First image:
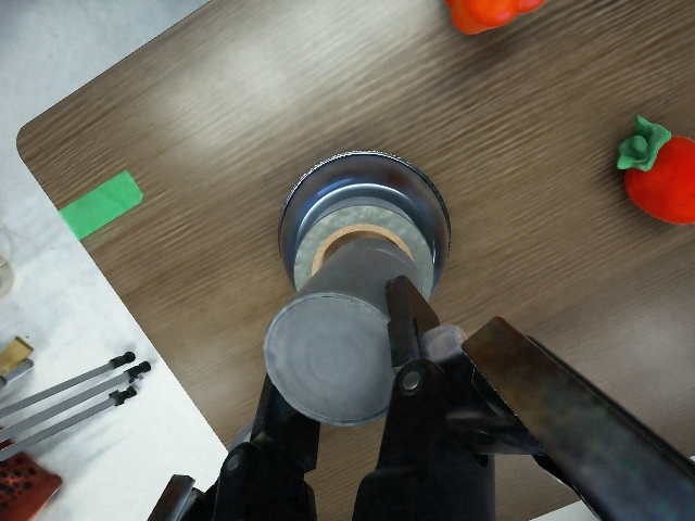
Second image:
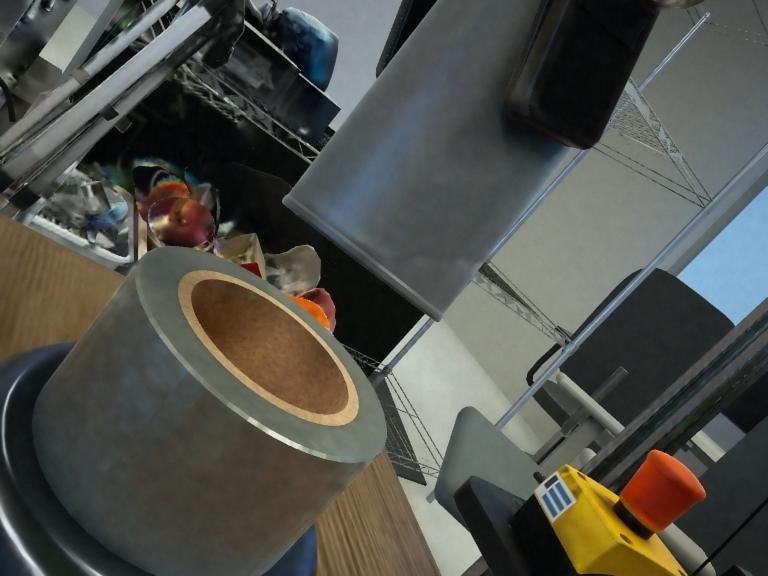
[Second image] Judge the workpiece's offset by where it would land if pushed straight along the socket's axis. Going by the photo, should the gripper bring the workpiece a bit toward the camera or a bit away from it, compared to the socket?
A bit away from the camera, 3.2 mm.
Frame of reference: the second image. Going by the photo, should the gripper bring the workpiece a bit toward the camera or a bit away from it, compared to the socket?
A bit away from the camera, 3.2 mm.
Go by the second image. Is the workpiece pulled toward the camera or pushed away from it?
pulled
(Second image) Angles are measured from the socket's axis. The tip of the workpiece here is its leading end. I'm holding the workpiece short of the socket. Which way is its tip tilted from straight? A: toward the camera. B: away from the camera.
A
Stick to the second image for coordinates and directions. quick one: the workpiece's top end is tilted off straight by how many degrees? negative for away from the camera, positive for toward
-11°
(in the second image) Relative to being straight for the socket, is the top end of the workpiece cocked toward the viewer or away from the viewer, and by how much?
Away from the viewer, 11°
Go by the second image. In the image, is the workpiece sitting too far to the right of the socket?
Yes
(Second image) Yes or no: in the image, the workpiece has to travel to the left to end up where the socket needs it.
Yes
